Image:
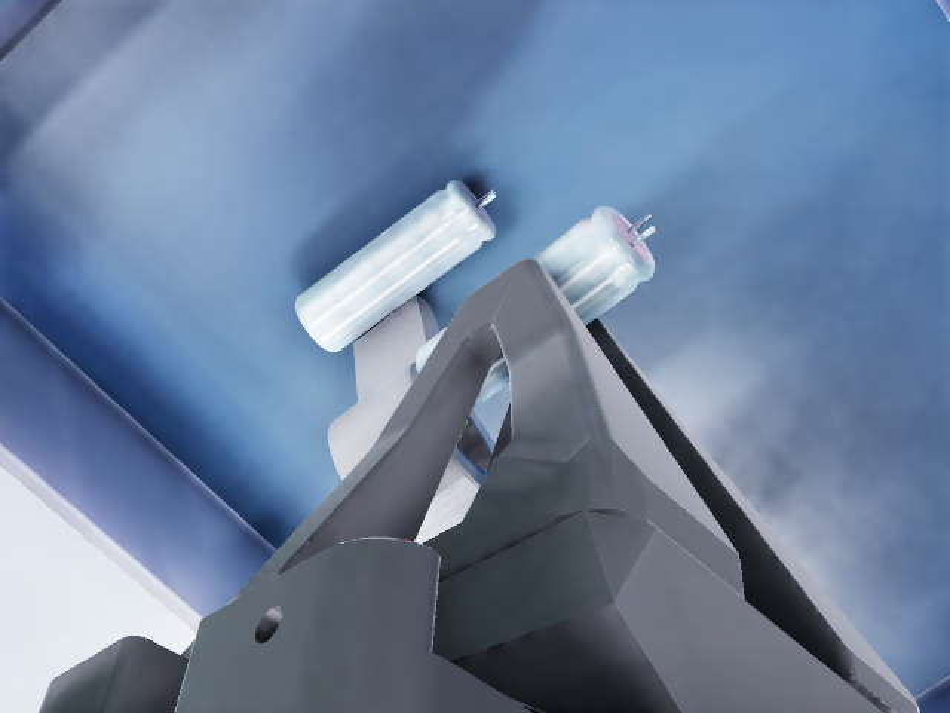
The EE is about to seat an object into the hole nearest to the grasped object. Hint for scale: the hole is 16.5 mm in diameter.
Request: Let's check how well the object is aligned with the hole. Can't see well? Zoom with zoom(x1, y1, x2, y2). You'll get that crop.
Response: zoom(280, 150, 710, 580)
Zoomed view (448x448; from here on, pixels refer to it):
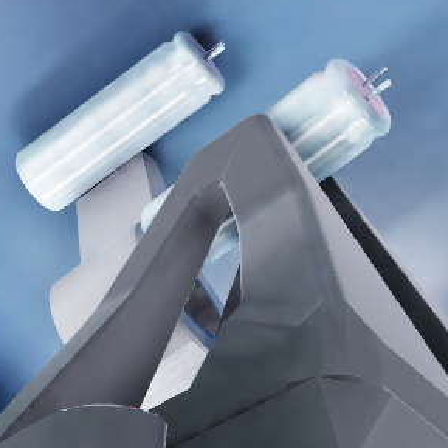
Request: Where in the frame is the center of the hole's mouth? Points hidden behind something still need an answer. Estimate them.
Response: (191, 293)
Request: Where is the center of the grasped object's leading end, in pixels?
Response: (167, 242)
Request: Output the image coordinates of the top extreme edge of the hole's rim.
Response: (160, 251)
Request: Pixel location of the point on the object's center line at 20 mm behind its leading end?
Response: (260, 171)
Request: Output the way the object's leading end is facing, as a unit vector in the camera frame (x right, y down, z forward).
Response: [-0.73, 0.56, 0.39]
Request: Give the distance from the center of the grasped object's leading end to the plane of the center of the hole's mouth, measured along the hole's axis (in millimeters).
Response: 1.7
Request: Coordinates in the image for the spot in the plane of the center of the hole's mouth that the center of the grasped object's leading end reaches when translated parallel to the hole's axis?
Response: (159, 248)
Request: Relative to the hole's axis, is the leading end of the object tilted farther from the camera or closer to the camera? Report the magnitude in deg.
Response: 11 deg farther
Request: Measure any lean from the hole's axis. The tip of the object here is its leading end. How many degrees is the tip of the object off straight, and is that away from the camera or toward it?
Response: 11°, away from the camera
